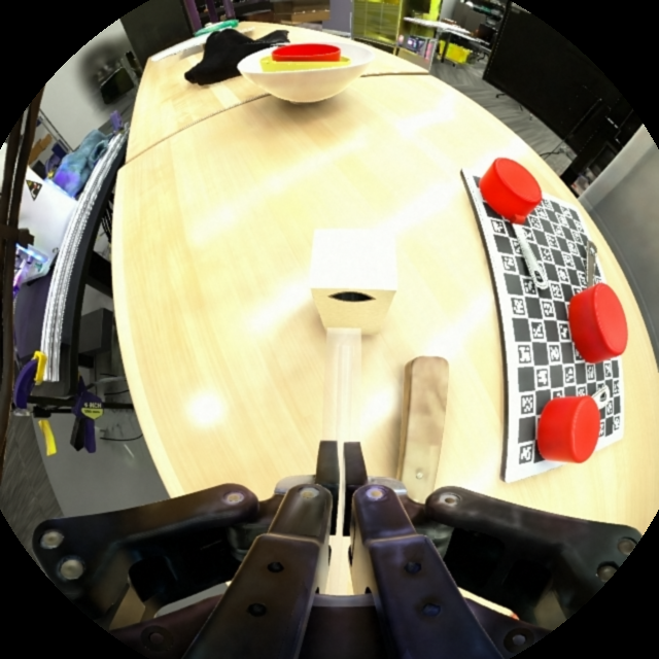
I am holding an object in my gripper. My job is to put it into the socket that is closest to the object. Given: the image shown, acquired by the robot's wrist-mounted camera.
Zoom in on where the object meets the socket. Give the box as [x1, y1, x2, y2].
[190, 240, 450, 500]
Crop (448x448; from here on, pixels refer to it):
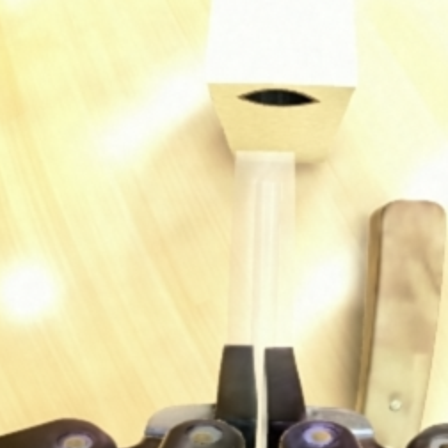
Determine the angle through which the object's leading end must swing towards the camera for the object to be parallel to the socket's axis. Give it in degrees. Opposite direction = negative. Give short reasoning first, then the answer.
If it were straight, the object would be seen about 75° from end-on
It's seen about 89° from end-on
Its rear end leans 89 - 75 = 14° further from the camera, so its leading end points nearer to the camera
So: -14
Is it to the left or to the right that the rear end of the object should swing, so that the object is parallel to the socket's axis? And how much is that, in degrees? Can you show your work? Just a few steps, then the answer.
Leading end at (265, 151)
50 mm back along its center line: (259, 353)
If it were straight, that would be at (254, 369)
The difference has a component of 3.7 px to the right
At about 4.28 px/mm, that's 3.7 / 4.28 = 0.9 mm
Its rear end leans asin(0.9 / 50) = 1° that way, so its leading end points to the left
So: left, 1°
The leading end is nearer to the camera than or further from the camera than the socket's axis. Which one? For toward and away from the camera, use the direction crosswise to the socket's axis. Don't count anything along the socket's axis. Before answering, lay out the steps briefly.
Leading end at (265, 151), socket at (278, 98)
Gap along the axis ≈ 15.5 mm
Pushed straight in, it lands at (267, 89)
Its miss has a component of 7.9 px nearer to the camera
Scale that way ≈ 1.55 px/mm
Offset = 7.9 / 1.55 = 5.1 mm
So: nearer
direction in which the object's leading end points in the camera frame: [0.02, -1.00, 0.01]
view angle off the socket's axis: 68°
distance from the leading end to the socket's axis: 5.8 mm
